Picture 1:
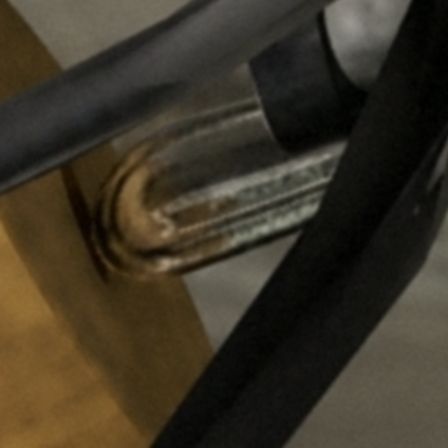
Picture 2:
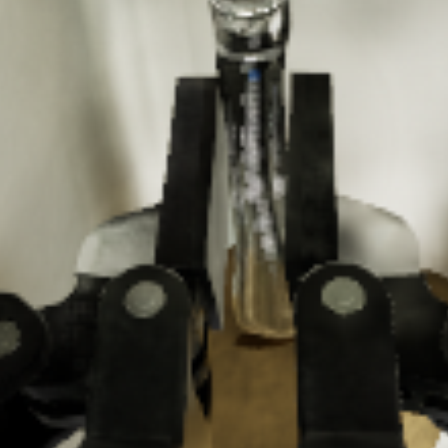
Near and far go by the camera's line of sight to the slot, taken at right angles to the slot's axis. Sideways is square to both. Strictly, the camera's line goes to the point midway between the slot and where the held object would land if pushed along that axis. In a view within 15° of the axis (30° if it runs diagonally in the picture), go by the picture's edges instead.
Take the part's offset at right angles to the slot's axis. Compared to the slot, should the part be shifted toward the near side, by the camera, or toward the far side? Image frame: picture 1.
Toward the far side, 3.1 mm.
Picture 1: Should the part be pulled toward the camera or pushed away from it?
pushed
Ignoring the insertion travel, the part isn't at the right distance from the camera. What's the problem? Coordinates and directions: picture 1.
It's too close to the camera.
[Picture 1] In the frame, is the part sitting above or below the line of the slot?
Below
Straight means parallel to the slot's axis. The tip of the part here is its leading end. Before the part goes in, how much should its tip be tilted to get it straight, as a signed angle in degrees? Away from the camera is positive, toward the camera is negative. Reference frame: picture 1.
-17°
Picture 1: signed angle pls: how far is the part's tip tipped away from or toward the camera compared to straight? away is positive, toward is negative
+17°
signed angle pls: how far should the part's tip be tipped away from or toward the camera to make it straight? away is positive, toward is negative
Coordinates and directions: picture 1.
-17°
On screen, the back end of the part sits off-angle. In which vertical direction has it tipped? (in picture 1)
Down
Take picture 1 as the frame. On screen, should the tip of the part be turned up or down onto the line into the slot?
down
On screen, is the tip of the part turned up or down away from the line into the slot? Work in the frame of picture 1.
up
